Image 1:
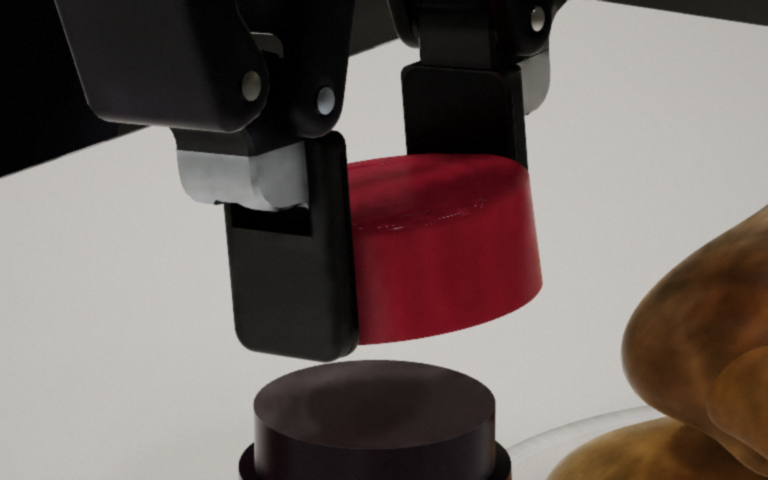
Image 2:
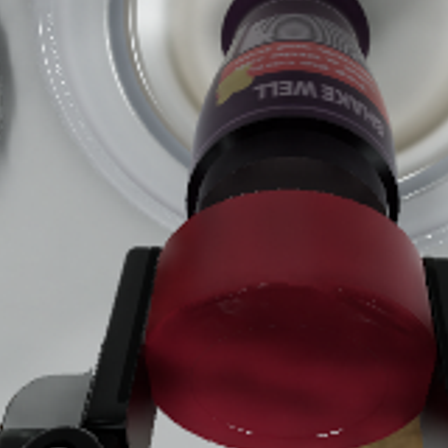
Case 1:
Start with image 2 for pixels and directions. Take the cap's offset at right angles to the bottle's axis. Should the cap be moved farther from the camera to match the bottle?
Yes
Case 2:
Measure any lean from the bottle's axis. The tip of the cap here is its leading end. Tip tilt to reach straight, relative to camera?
8.7° away from the camera.
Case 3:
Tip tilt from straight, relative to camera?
8.7° toward the camera.
